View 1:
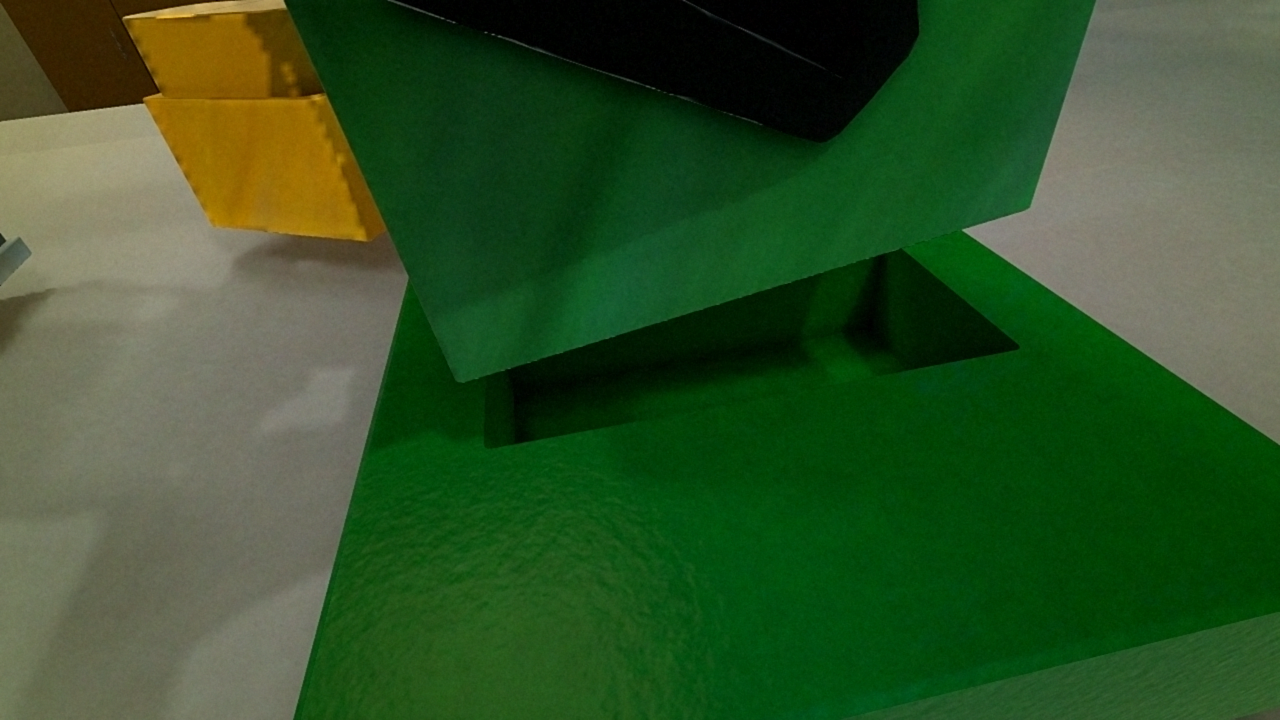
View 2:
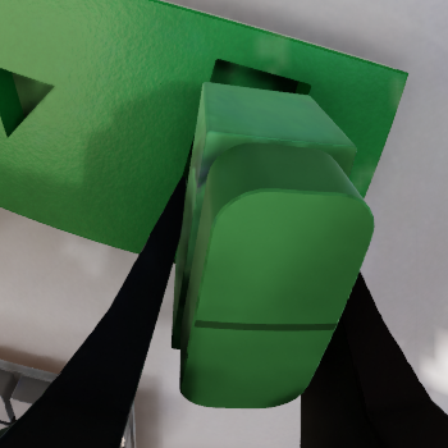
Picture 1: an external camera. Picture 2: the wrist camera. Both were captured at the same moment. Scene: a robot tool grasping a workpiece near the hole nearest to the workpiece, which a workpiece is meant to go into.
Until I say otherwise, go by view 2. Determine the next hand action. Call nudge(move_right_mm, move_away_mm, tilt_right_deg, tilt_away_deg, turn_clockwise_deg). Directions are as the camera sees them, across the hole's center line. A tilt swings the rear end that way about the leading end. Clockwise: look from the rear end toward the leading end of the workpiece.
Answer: nudge(0.4, -2.4, -1, -4, 7)
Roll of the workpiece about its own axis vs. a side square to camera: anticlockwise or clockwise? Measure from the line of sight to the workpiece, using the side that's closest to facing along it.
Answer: Clockwise
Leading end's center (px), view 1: [707, 224]
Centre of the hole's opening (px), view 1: [724, 321]
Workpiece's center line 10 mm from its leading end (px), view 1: [701, 140]
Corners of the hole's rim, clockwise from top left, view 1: [488, 300], [885, 235], [1023, 348], [483, 450]
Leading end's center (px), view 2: [239, 187]
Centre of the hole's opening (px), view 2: [236, 162]
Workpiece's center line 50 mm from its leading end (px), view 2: [263, 302]
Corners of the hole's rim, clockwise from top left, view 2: [216, 58], [311, 84], [253, 251], [166, 230]
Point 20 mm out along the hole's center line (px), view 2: [240, 187]
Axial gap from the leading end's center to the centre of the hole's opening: 14.5 mm
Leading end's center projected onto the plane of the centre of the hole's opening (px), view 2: [236, 169]
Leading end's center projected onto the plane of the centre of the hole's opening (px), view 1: [708, 327]
